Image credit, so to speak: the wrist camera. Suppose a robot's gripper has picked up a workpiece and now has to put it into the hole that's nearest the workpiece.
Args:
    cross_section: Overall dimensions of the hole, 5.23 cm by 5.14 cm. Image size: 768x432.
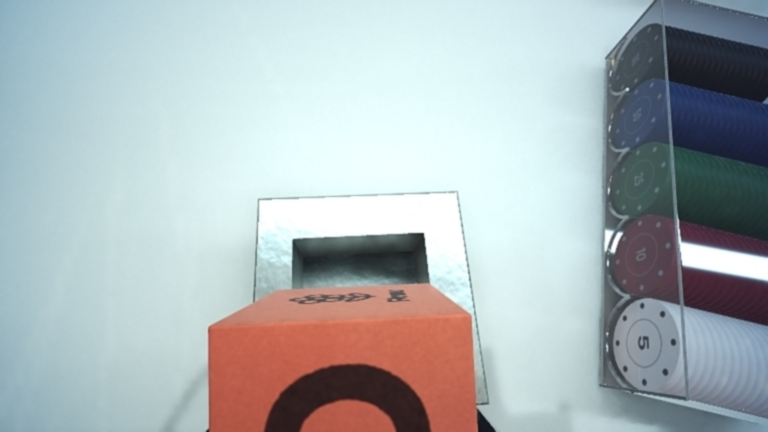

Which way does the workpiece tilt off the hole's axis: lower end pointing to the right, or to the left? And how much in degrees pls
Right, 2 degrees
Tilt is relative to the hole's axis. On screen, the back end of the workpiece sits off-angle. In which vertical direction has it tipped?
Down
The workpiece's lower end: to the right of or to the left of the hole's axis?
Left
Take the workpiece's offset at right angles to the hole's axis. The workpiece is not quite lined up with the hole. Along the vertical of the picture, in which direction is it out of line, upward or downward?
Downward
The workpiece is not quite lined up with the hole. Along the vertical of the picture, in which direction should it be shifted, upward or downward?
Upward
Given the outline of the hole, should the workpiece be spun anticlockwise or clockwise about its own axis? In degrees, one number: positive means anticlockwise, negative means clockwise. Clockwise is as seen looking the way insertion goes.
+1
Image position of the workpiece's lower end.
(356, 363)
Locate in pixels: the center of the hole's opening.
(362, 301)
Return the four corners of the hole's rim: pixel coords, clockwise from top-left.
(292, 238), (424, 232), (439, 370), (290, 382)
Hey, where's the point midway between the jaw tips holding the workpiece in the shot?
(354, 383)
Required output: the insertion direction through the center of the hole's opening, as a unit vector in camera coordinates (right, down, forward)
[-0.07, 0.34, 0.94]
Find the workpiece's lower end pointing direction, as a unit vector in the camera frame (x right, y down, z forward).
[-0.03, 0.07, 1.00]
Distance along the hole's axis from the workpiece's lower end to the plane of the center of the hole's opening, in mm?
Unclear from nearly end-on: probably 0 to 14 mm. A side view would settle it.
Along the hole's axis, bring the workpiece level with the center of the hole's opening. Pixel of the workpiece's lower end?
(356, 361)
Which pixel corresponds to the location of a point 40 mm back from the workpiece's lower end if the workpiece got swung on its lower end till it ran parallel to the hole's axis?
(356, 370)
